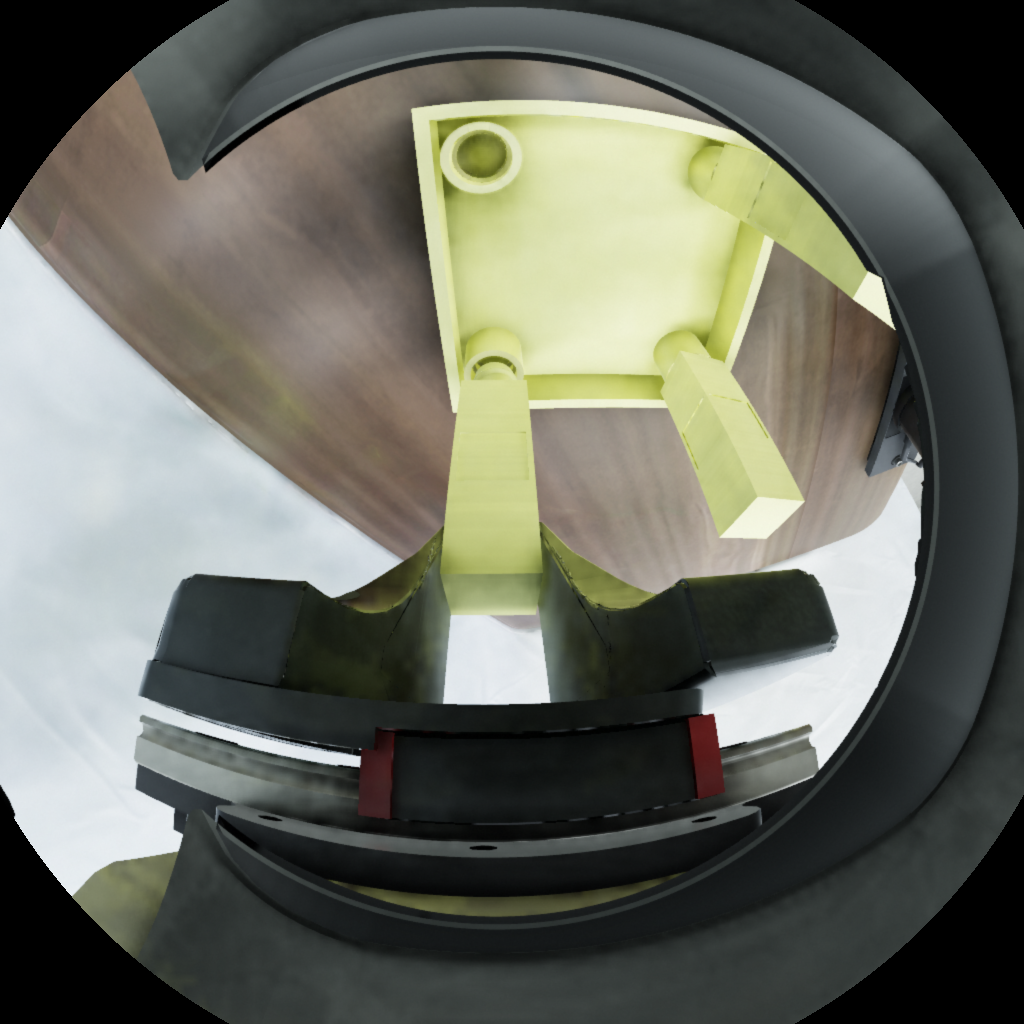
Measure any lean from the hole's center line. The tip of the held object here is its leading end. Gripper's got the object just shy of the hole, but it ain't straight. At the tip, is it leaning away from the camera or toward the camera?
Away
